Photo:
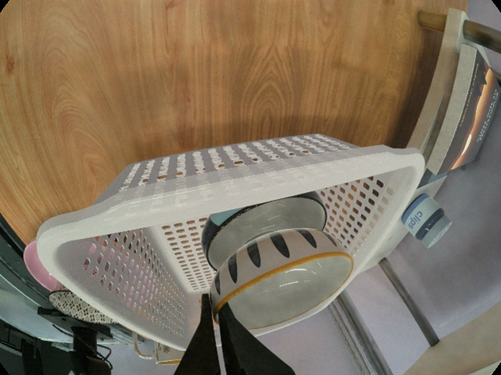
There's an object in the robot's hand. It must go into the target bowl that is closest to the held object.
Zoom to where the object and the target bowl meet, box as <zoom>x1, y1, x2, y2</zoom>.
<zoom>120, 100, 340, 320</zoom>
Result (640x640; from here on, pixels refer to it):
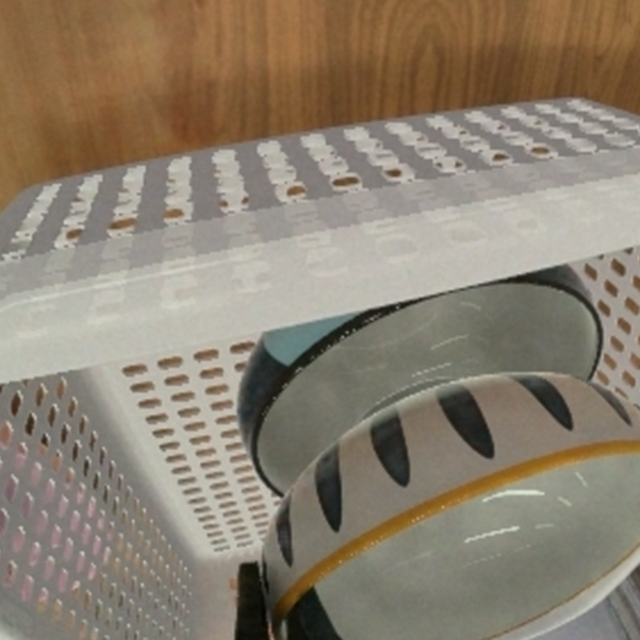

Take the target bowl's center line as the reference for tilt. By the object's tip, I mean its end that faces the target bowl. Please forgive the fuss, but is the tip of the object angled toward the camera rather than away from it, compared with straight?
No

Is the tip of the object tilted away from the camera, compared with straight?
Yes
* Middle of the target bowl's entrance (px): [439, 419]
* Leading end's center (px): [424, 434]
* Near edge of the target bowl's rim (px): [393, 309]
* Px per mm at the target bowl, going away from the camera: 1.6
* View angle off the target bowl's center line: 60°
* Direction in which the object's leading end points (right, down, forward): [-0.28, -0.56, 0.78]
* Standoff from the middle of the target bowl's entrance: 0.32 cm
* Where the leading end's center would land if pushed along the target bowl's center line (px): [421, 426]
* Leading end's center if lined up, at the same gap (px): [443, 427]
